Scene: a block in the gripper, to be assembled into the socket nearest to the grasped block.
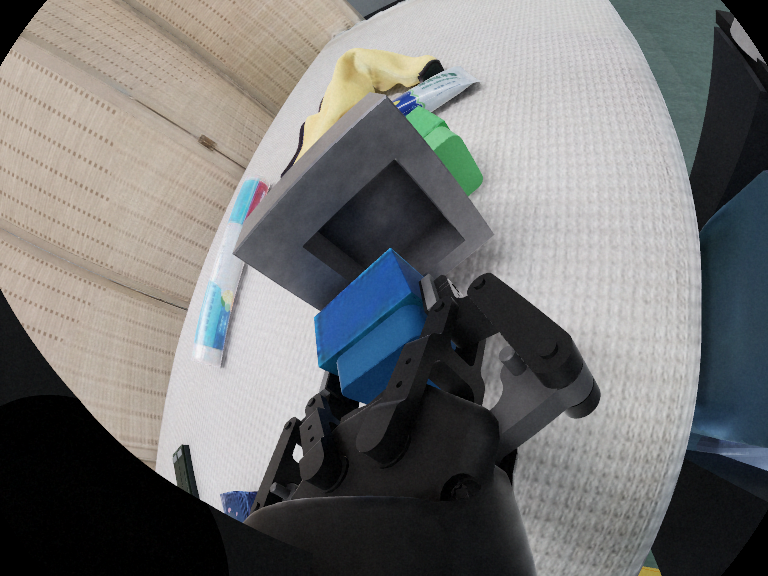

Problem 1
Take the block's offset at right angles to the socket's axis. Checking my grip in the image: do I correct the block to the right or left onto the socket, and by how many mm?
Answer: Right, 15.6 mm
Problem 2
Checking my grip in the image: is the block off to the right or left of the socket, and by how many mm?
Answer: Left, 15.6 mm
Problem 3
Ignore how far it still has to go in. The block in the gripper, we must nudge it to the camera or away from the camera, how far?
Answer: To the camera, 42.4 mm.
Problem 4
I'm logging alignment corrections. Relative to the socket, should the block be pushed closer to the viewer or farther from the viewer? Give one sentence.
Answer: It should be pushed closer to the viewer.
